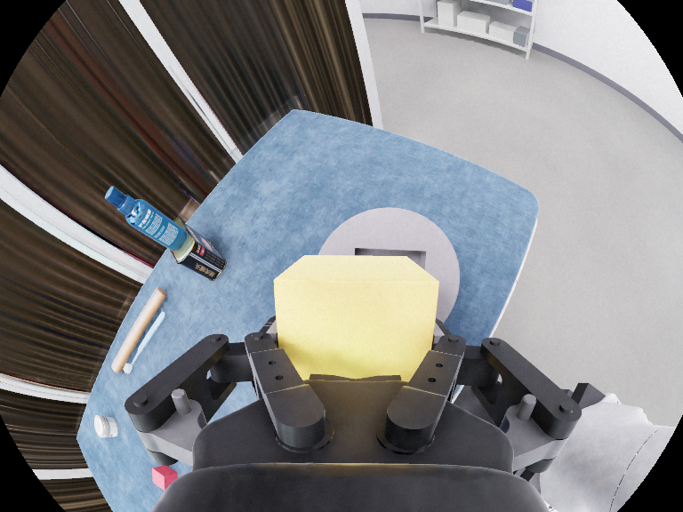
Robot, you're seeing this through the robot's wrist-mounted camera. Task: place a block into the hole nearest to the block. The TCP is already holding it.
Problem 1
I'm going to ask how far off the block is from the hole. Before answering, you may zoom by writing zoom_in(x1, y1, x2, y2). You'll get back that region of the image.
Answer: zoom_in(270, 160, 490, 380)
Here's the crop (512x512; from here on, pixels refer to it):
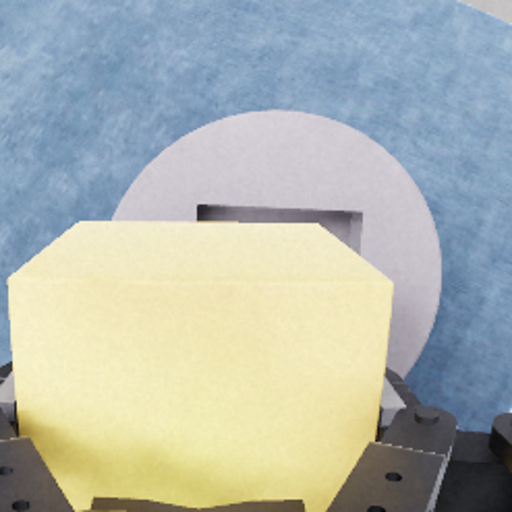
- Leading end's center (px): (197, 336)
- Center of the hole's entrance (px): (276, 290)
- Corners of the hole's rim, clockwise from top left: (197, 204), (363, 211), (347, 367), (189, 363)
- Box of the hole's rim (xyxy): [189, 204, 363, 367]
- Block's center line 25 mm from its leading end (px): (197, 368)
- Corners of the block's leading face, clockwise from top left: (78, 220), (318, 223), (303, 437), (86, 434)
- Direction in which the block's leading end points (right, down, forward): [0.05, -0.15, 0.99]
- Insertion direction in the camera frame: [0.05, -0.15, 0.99]
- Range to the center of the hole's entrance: 25.7 cm
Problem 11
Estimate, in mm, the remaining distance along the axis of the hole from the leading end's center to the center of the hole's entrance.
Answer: Unclear at this size: roughly 58 to 85 mm. A closer look would settle it.
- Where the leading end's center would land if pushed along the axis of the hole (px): (197, 277)
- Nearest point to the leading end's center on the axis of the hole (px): (306, 352)
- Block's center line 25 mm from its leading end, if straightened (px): (196, 368)
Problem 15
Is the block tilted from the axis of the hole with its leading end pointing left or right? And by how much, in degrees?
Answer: 0.3° left
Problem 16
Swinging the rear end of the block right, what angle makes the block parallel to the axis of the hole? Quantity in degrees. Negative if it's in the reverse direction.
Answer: -0.3
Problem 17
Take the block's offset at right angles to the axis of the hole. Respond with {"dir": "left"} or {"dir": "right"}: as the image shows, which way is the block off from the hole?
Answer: {"dir": "left"}
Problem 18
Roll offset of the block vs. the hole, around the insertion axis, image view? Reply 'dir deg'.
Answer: ccw 1.8
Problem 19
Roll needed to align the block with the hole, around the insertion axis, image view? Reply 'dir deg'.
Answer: cw 1.8
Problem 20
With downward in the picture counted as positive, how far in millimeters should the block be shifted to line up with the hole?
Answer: +5.2 mm
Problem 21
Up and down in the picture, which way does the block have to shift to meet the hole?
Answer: Down
